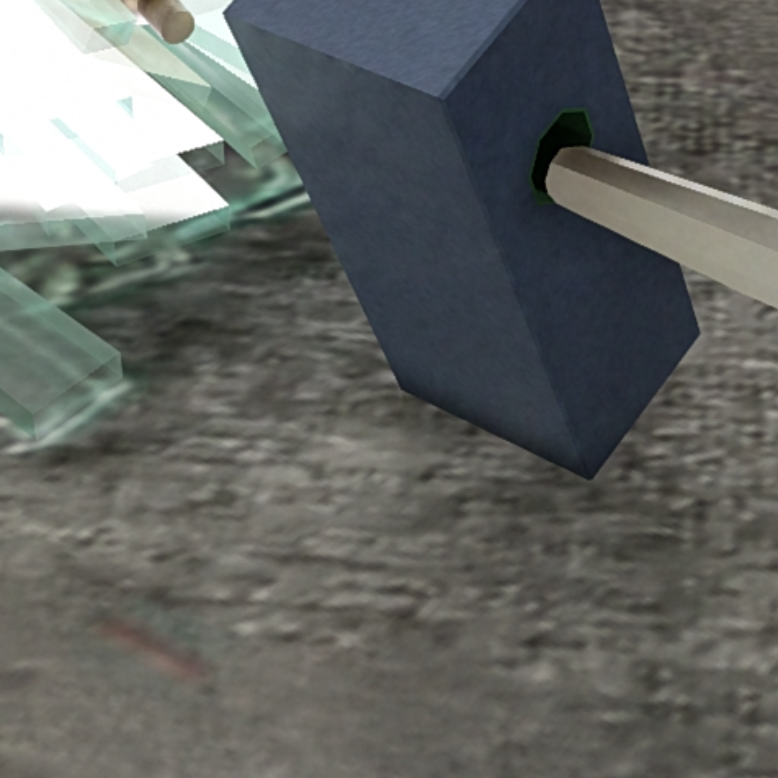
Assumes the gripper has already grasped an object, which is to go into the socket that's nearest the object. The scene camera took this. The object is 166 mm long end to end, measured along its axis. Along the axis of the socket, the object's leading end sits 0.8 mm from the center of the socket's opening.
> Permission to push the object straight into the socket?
No. Tilt the object's rear end 6.3° towards the camera, pivoting on its leading end. Move the object 2 mm up in the image. Then guide it straight in.
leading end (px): (559, 170)
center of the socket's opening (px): (561, 156)
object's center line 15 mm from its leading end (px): (669, 214)
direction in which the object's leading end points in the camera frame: [-0.81, -0.36, 0.47]
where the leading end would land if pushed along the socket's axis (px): (553, 168)
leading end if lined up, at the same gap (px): (567, 158)
